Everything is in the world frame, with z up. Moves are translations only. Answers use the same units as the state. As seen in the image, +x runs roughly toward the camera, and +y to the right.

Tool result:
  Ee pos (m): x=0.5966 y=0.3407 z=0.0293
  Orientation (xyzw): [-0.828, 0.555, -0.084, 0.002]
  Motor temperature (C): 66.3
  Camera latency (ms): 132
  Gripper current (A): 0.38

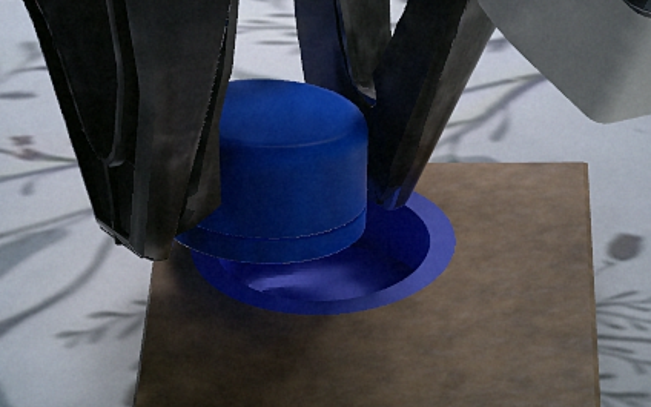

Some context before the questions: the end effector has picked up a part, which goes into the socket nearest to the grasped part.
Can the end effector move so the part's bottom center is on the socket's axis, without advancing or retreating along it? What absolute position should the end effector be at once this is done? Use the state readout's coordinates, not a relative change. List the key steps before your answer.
Now at x=0.5966 y=0.3407 z=0.0293
Move by x=-0.0003 y=0.0088 z=0.0000
x: 0.5966 - 0.0003 = 0.5963
y: 0.3407 + 0.0088 = 0.3495
z: 0.0293 + 0.0000 = 0.0293
Answer: x=0.5963 y=0.3495 z=0.0293
